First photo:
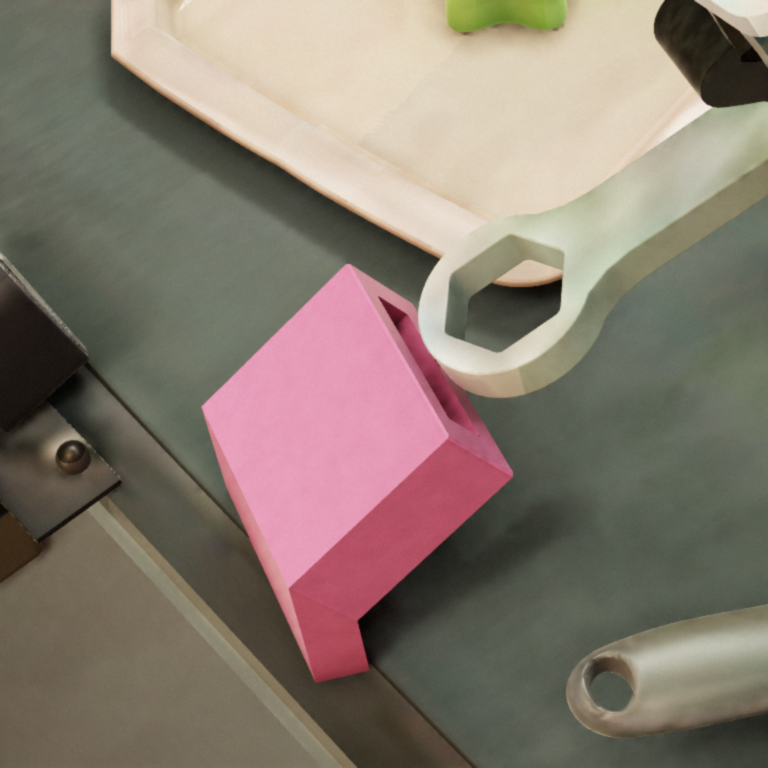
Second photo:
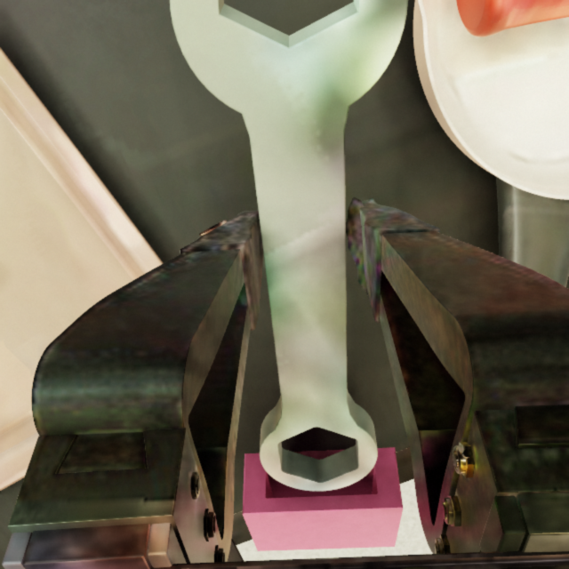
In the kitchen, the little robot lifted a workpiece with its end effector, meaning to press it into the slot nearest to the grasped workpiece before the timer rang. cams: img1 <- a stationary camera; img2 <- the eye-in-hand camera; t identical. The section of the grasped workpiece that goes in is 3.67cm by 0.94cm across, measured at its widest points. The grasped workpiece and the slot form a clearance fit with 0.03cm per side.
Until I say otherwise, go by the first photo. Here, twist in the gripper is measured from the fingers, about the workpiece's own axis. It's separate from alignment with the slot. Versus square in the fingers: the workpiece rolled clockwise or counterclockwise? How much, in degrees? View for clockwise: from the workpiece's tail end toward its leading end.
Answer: clockwise, 1°

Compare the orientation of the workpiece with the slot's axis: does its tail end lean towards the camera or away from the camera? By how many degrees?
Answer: away, 10°

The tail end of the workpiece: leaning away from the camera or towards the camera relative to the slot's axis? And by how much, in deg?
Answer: away, 10°

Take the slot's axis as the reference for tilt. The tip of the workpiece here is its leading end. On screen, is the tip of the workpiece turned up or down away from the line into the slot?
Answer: up

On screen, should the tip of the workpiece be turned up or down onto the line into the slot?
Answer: down
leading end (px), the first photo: (434, 357)
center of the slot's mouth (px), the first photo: (427, 364)
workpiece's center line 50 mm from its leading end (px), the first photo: (648, 214)
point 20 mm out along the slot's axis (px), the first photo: (500, 295)
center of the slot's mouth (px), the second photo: (320, 481)
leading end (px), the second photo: (320, 479)
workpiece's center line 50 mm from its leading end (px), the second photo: (314, 373)
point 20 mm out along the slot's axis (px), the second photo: (318, 457)
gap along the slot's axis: 0.002 m
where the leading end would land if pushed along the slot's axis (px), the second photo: (320, 481)
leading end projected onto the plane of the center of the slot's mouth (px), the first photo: (427, 364)
